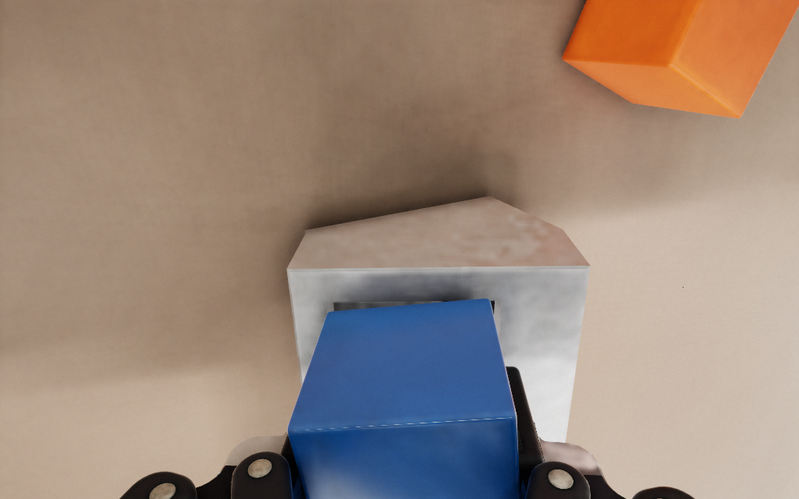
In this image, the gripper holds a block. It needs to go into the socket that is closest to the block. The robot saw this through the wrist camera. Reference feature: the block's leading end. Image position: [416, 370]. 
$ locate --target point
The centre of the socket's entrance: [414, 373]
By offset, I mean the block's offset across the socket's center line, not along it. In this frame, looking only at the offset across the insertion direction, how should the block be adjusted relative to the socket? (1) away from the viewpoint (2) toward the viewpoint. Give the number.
1

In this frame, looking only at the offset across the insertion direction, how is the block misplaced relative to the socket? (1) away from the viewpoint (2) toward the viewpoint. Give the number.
2

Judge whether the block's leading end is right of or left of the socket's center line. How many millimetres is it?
Right, 0.6 mm

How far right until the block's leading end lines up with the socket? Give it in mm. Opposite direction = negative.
-0.6

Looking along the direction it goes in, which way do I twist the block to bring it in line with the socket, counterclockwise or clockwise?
Twist it 6° clockwise.

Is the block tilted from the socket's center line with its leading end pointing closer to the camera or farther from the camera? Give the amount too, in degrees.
Closer, 1°

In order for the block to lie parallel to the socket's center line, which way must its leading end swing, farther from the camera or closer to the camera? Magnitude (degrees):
Farther, 1°

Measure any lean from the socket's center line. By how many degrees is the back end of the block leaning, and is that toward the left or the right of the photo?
2°, toward the left.

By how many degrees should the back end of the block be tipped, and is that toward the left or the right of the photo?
2°, toward the right.

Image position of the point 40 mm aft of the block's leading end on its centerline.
[412, 472]

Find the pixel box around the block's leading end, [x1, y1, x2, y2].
[326, 295, 498, 433]

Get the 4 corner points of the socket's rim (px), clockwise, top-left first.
[326, 302], [501, 300], [492, 436], [338, 436]

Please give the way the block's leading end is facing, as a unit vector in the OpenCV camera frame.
[0.05, -0.41, 0.91]

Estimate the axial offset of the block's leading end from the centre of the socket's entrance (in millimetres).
2.7 mm

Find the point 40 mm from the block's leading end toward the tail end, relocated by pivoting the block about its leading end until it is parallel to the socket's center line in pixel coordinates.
[417, 471]

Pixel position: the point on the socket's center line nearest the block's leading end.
[414, 378]
